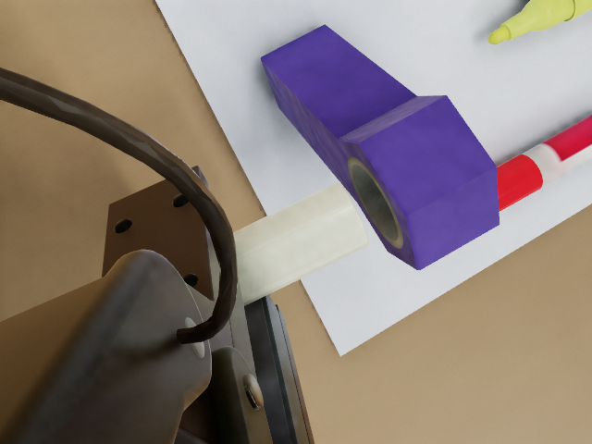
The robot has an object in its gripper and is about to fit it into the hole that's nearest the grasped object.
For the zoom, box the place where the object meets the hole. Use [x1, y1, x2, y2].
[140, 60, 490, 410]
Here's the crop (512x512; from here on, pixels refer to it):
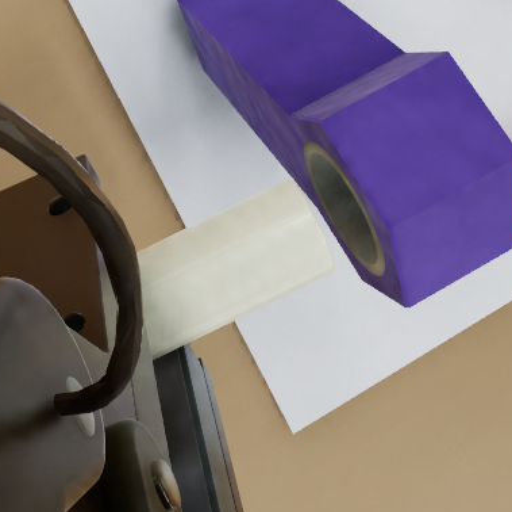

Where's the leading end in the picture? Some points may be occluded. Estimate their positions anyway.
(312, 224)

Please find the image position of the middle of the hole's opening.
(342, 208)

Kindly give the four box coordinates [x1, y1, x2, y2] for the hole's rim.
[310, 152, 377, 264]

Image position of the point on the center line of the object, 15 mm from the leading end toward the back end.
(220, 269)

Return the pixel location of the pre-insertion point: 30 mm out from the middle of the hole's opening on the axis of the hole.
(182, 298)

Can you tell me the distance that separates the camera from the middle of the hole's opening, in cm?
15.1 cm

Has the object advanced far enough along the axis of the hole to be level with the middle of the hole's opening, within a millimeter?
No

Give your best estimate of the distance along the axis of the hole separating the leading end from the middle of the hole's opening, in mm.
8.6

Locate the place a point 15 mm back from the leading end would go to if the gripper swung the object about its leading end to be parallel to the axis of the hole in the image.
(223, 273)

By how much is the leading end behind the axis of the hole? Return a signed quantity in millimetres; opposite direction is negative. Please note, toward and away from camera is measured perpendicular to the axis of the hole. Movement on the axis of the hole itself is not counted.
-14.2

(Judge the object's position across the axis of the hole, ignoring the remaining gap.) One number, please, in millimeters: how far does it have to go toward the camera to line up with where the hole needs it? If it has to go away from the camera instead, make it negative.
-14.2 mm

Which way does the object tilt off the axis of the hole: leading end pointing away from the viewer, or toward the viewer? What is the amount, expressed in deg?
4 degrees toward

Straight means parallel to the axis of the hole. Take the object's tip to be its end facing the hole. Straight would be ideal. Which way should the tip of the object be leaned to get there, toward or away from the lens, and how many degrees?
Away from the lens, 4°

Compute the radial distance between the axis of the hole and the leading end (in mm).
14.2
